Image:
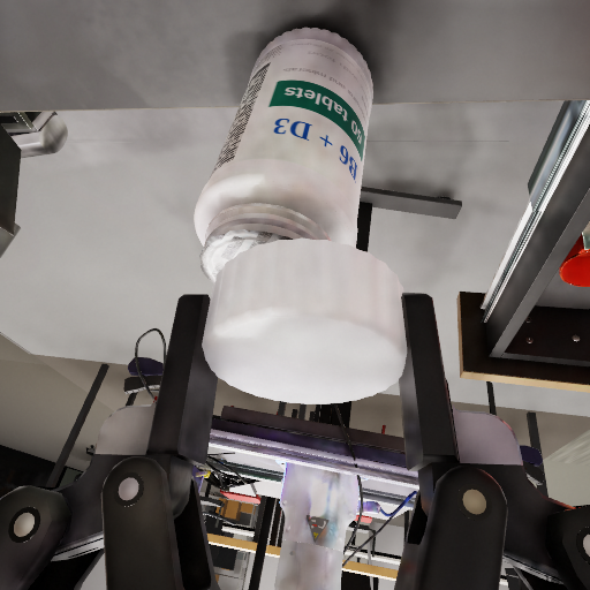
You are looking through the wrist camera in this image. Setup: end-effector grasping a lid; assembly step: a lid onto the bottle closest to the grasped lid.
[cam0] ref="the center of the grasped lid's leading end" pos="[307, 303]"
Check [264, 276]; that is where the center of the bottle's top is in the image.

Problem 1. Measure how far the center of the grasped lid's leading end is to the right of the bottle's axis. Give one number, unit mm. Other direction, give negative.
+14
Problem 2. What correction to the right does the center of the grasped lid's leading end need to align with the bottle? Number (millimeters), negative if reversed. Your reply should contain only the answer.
-14
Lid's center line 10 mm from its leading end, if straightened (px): [301, 335]
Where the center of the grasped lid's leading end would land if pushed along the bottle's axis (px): [313, 269]
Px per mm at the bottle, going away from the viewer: 1.9
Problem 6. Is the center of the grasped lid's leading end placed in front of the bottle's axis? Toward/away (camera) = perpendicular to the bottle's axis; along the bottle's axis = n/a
Yes
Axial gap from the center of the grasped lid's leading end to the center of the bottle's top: 12 mm
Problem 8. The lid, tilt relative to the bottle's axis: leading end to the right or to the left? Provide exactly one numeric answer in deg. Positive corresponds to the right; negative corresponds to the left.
-5.6
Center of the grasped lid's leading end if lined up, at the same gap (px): [256, 309]
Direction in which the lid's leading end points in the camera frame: [0.06, -0.81, 0.58]
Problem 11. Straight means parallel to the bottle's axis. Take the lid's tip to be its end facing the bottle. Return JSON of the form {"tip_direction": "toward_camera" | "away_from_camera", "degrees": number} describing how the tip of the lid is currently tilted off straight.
{"tip_direction": "away_from_camera", "degrees": 2.9}
